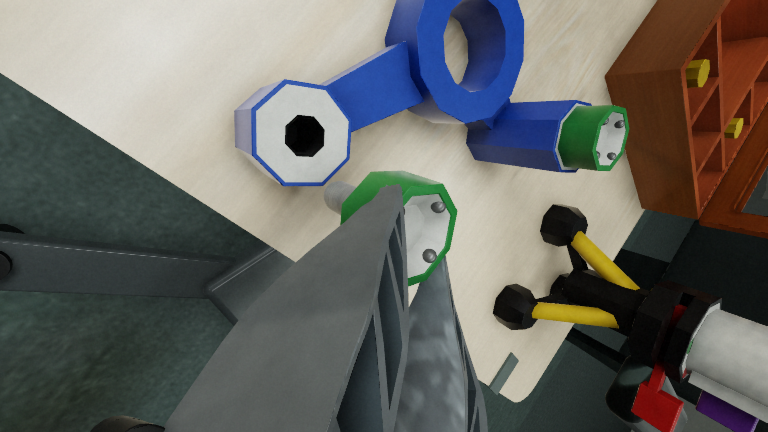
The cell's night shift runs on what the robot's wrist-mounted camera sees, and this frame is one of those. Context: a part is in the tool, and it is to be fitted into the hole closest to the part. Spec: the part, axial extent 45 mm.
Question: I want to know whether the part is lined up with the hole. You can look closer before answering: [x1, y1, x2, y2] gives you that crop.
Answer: [200, 60, 450, 310]
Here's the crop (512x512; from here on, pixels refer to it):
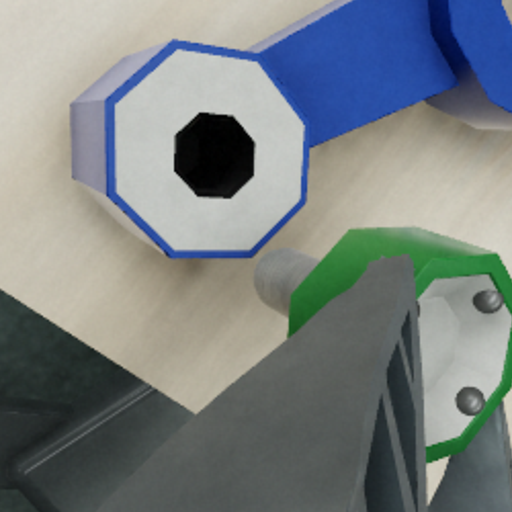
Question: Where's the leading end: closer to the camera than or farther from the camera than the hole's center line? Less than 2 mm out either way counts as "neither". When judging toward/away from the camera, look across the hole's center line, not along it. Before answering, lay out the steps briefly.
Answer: Leading end at [275, 274], hole at [215, 156]
Gap along the axis ≈ 5.8 mm
Pushed straight in, it lands at [263, 268]
Its miss has a component of 80.2 px farther from the camera
Scale that way ≈ 5.29 px/mm
Offset = 80.2 / 5.29 = 15.2 mm
Answer: farther
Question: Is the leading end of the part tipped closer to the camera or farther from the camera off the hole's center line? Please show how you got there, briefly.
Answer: Leading end at [275, 274]
30 mm back along its center line: [379, 328]
If it were straight, that would be at [357, 314]
The difference has a component of 26.7 px farther from the camera
At about 5.62 px/mm, that's 26.7 / 5.62 = 4.8 mm
Its back end leans asin(4.8 / 30) = 9° that way, so its leading end points closer to the camera
Answer: closer
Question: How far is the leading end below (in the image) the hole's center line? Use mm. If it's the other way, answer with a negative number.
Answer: 16.3
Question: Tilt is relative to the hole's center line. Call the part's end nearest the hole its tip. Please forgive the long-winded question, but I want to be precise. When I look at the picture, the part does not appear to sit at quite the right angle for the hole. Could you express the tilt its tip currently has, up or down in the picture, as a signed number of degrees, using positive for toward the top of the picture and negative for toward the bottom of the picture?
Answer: +2°
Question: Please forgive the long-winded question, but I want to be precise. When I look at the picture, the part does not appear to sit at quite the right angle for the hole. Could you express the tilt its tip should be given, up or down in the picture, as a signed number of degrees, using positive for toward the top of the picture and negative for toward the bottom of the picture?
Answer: -2°
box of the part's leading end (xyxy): [250, 246, 300, 301]
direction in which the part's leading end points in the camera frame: [-0.62, -0.32, 0.71]
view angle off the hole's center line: 18°
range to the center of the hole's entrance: 12.2 cm
